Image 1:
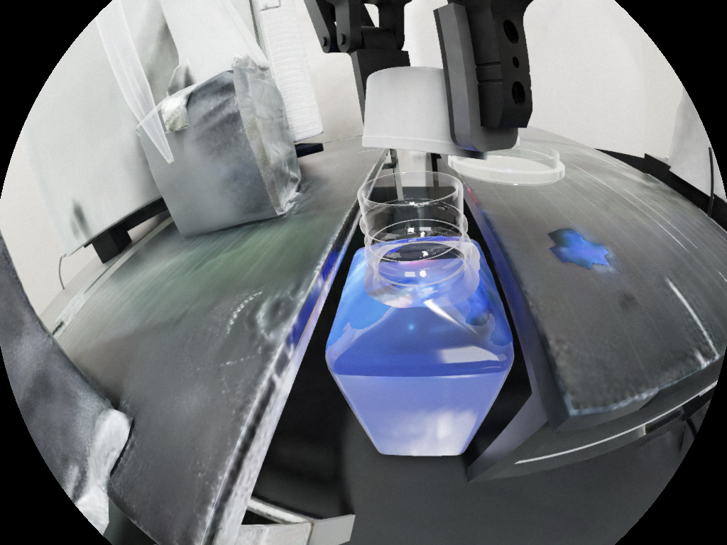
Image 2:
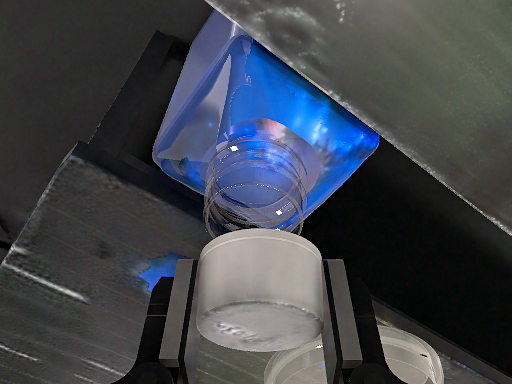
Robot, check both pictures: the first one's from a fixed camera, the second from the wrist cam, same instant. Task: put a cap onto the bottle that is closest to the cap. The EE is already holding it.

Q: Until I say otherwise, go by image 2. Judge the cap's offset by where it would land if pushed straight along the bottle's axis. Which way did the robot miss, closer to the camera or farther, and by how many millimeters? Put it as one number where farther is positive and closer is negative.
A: +9.7 mm

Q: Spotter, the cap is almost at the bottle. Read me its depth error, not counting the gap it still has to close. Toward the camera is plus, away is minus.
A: -9.7 mm

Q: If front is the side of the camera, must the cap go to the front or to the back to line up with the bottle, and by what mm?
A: To the front, 9.7 mm.

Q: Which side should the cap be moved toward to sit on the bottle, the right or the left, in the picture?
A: left

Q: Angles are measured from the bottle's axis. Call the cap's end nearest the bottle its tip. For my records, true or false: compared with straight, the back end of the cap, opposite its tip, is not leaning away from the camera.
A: False

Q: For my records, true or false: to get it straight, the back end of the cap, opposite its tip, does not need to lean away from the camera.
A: True

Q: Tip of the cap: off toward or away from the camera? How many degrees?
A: Toward, 14°
